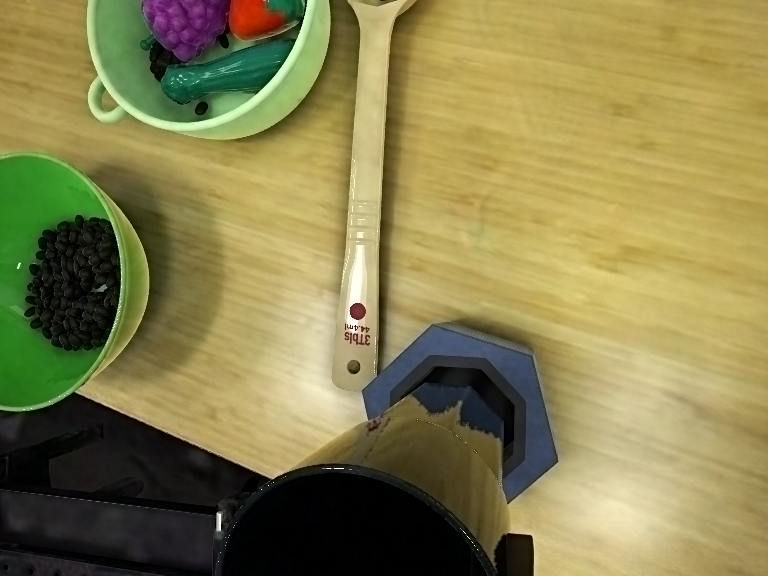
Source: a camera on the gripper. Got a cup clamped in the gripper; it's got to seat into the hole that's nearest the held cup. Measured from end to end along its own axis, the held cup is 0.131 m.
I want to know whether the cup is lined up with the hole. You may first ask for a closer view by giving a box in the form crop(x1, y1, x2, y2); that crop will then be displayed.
crop(170, 206, 540, 576)
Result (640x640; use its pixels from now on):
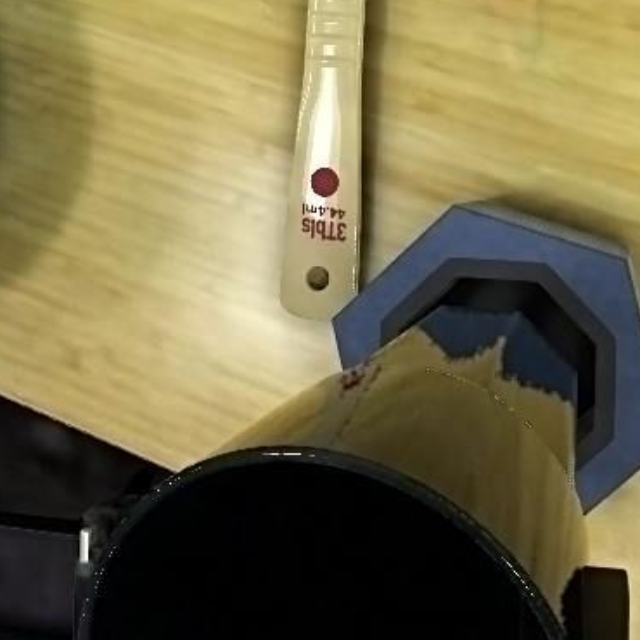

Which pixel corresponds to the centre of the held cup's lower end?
(480,400)

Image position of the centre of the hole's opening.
(493,378)

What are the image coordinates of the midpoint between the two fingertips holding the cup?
(575,626)

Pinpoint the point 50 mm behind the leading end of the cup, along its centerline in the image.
(439,477)

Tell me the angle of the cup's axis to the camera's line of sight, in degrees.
22°

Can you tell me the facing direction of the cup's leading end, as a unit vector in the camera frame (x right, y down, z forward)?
[0.29, -0.08, 0.95]

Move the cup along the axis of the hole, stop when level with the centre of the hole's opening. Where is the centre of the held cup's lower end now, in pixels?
(495,378)

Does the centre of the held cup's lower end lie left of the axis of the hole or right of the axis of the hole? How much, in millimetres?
right, 0.6 mm

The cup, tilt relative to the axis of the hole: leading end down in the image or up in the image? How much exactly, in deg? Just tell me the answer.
up, 7°

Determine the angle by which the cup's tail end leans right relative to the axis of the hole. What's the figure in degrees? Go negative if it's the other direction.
-2
